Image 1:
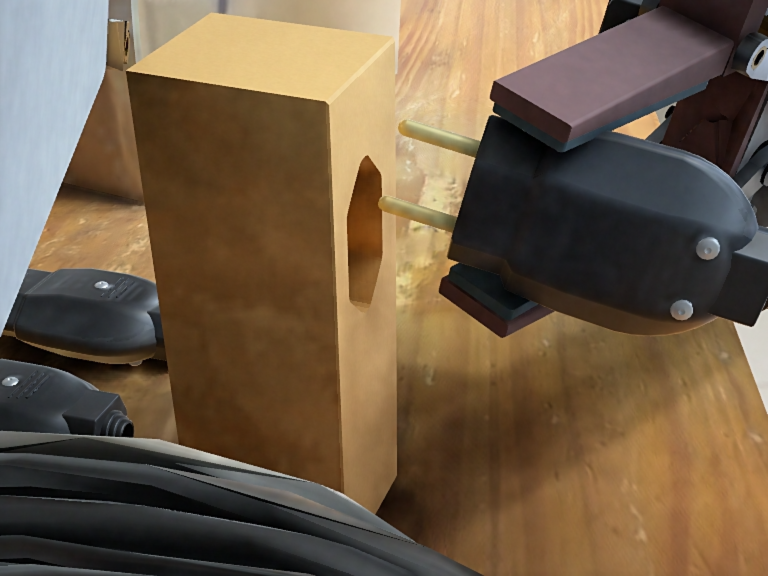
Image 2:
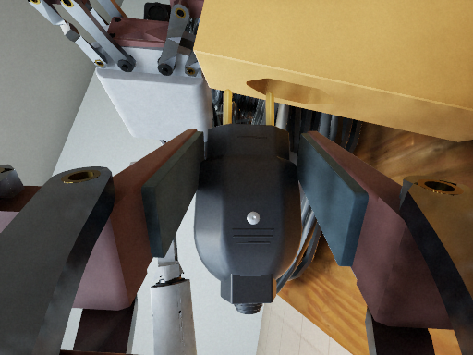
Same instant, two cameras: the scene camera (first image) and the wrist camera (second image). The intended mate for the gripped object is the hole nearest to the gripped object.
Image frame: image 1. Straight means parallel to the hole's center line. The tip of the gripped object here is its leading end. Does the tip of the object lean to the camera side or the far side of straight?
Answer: It leans to the camera side, by 13°.

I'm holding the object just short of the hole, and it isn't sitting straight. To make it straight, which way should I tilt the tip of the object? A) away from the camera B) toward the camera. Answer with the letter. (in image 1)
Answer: A

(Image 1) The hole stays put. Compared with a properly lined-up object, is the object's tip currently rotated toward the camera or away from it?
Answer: The tip is rotated 13° toward the camera.

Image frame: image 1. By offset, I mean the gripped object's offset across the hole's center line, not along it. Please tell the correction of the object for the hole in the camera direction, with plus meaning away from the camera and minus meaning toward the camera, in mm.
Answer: +6.3 mm

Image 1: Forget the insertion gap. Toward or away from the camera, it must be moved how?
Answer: Away from the camera

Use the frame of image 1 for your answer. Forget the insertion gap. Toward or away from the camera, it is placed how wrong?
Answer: Too much toward the camera

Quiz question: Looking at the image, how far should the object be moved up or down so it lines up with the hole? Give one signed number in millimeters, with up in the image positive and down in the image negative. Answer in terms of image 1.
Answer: -17.4 mm

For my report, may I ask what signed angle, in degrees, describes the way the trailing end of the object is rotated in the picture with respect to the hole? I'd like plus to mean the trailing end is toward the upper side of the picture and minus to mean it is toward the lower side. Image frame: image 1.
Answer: -7°

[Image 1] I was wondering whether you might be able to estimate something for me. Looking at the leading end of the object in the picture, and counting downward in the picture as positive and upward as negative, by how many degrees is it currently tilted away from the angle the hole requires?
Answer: -7°

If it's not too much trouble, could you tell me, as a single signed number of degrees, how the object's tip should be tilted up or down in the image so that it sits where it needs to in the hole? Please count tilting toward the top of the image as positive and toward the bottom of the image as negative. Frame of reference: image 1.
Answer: -7°
